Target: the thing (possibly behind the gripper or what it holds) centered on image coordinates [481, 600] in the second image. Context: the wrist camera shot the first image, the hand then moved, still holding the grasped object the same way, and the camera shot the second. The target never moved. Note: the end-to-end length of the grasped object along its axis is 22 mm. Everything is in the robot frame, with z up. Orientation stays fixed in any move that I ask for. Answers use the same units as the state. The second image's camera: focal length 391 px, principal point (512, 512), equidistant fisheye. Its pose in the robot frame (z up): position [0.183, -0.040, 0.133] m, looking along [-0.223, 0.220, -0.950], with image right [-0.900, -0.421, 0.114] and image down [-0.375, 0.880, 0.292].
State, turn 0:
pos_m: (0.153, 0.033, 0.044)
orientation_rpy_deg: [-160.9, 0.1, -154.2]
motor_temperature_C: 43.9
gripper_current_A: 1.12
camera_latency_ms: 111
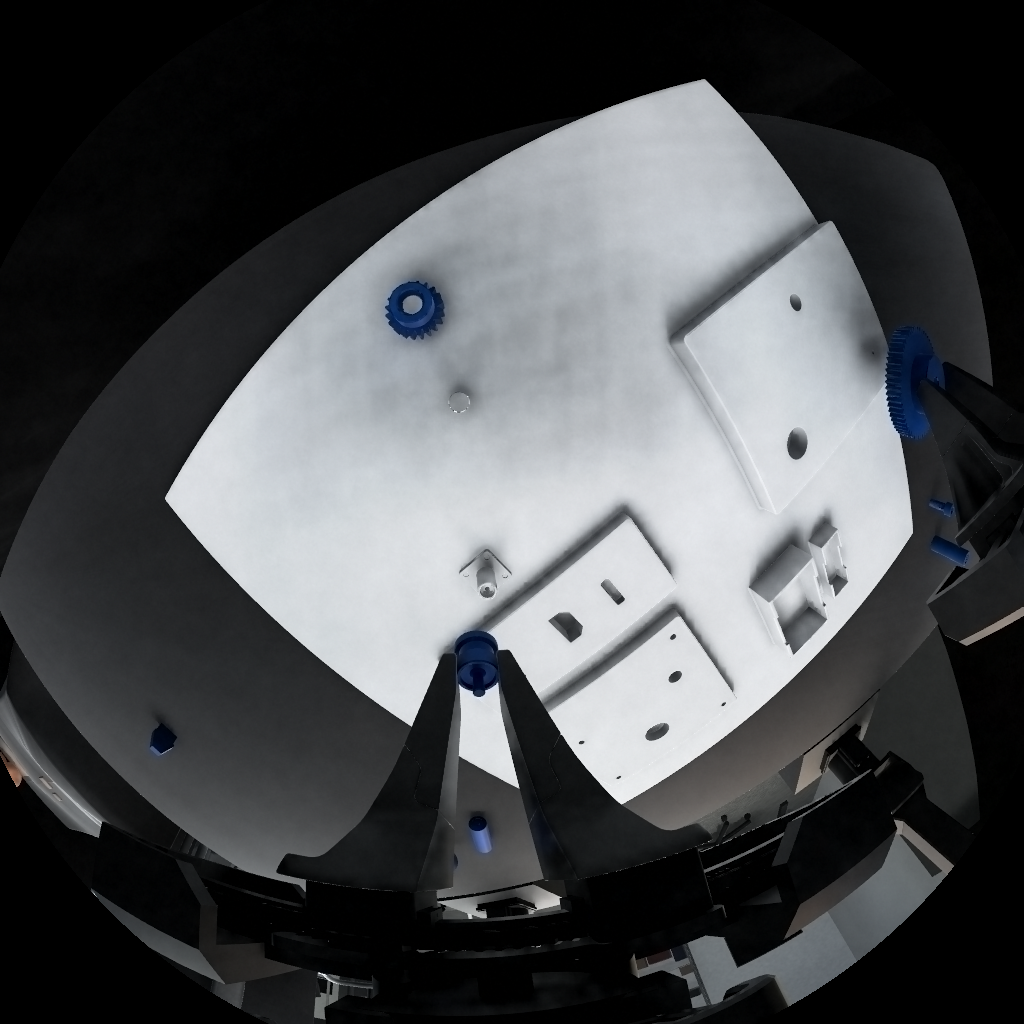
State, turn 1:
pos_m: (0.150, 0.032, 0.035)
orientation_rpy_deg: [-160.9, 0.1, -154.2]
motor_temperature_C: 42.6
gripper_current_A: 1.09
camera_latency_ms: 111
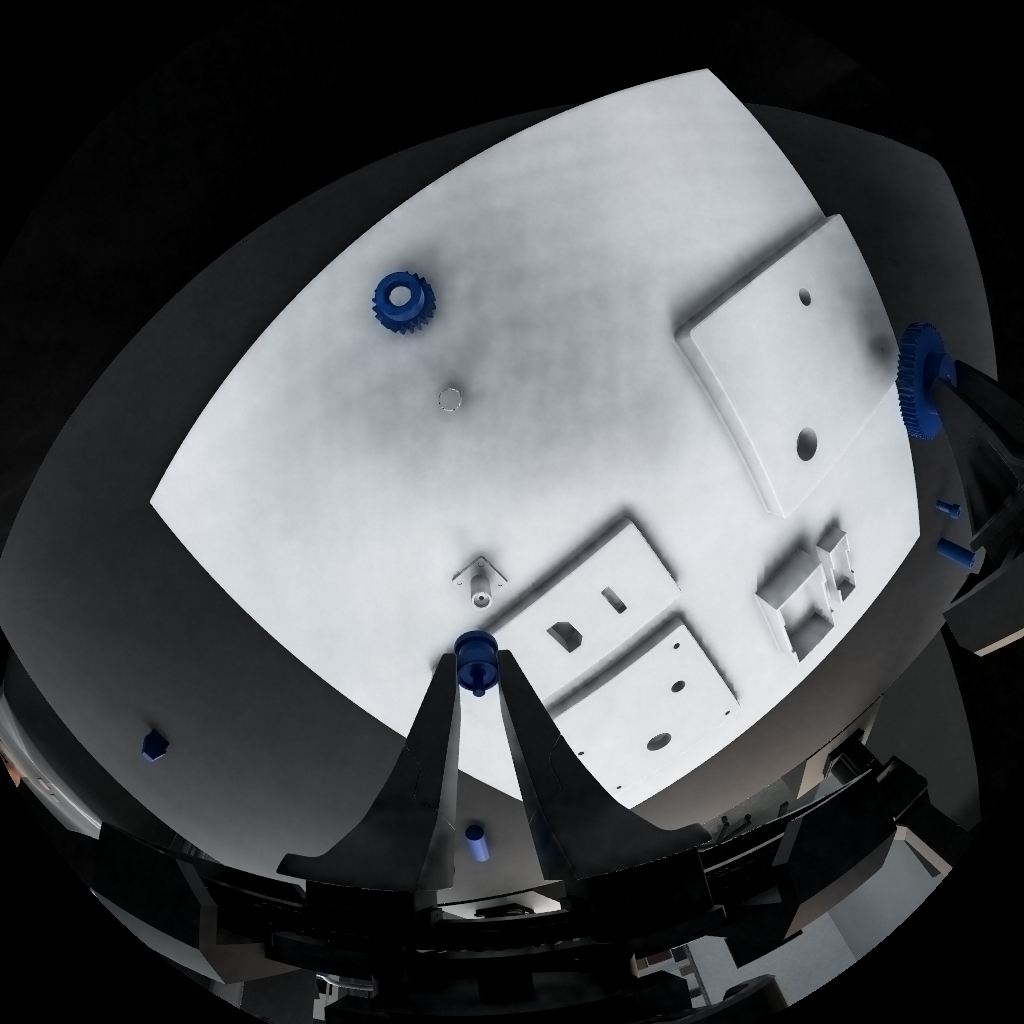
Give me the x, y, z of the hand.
(0.150, 0.032, 0.035)
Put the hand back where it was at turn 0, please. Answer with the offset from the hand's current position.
(0.003, 0.001, 0.009)
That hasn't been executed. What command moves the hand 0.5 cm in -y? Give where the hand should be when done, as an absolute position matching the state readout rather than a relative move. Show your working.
Now at (0.150, 0.032, 0.035)
Move by (0.000, -0.005, 0.000)
x: 0.150 + 0.000 = 0.150
y: 0.032 - 0.005 = 0.027
z: 0.035 + 0.000 = 0.035
So: (0.150, 0.027, 0.035)
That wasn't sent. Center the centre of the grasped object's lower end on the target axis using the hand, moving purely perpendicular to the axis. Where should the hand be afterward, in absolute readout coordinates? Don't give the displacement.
(0.148, 0.029, 0.035)
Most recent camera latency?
111 ms
